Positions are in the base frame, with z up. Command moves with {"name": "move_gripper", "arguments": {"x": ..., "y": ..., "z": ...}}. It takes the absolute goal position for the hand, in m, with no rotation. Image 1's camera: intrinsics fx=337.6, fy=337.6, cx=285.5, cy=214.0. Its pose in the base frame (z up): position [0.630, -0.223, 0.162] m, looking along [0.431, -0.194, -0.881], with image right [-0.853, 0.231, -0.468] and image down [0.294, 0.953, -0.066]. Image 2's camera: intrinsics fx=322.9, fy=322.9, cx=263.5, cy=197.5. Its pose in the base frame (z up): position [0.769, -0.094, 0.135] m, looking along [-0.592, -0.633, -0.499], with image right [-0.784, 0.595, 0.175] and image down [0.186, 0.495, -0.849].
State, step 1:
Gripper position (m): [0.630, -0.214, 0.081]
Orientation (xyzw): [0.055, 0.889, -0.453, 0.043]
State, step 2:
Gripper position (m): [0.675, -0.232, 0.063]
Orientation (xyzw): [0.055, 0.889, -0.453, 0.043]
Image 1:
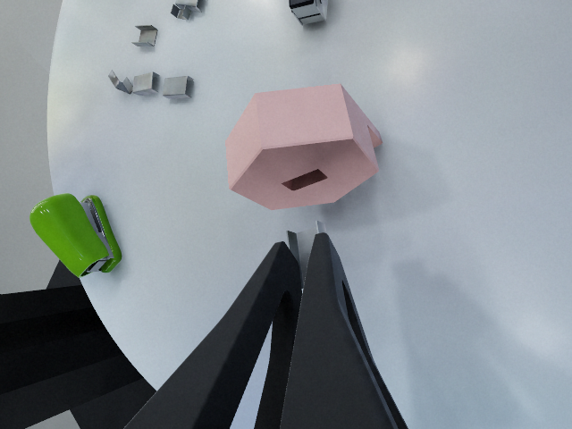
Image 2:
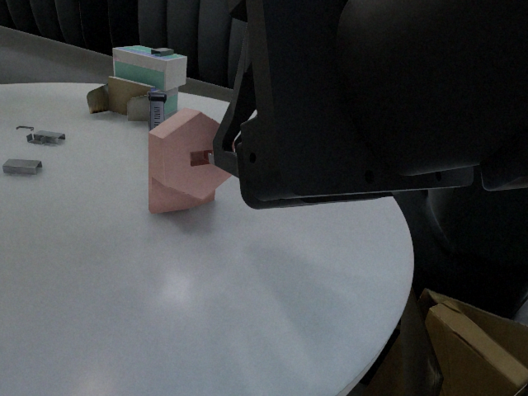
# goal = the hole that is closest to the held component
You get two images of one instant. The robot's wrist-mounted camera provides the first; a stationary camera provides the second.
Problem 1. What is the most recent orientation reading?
[0.055, 0.889, -0.453, 0.043]

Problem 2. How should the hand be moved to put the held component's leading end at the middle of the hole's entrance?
{"name": "move_gripper", "arguments": {"x": 0.675, "y": -0.251, "z": 0.053}}
